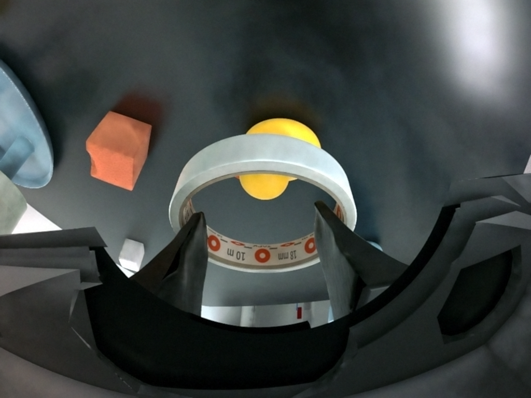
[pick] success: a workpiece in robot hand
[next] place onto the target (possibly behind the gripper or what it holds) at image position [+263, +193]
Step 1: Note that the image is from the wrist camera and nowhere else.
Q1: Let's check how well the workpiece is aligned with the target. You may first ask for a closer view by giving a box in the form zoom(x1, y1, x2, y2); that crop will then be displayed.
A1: zoom(150, 0, 440, 290)
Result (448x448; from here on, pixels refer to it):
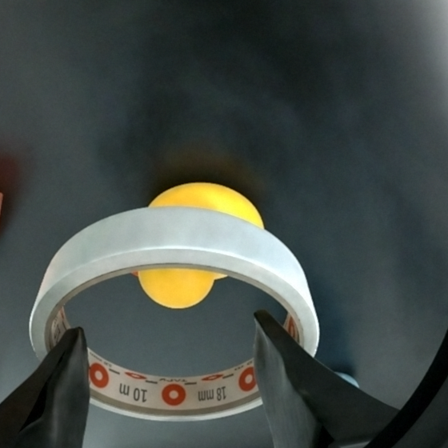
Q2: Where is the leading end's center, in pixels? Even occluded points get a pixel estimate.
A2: [175, 316]
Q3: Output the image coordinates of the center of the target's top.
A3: [174, 298]
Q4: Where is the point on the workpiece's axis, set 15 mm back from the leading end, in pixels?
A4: [173, 352]
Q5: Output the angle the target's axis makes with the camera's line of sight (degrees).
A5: 51°
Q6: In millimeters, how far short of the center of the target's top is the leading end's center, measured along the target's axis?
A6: 7.7 mm
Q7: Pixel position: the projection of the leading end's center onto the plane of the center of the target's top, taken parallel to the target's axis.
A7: [176, 298]
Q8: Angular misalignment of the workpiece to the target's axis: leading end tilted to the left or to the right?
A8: Left
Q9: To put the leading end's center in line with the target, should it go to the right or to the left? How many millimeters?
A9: Left, 0.6 mm
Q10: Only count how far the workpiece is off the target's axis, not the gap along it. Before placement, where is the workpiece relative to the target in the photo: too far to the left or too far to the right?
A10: It's too far to the right.
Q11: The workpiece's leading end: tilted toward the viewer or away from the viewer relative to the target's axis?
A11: Away
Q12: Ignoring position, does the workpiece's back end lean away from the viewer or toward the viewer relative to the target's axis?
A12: Toward
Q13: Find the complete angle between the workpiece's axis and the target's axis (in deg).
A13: 5°
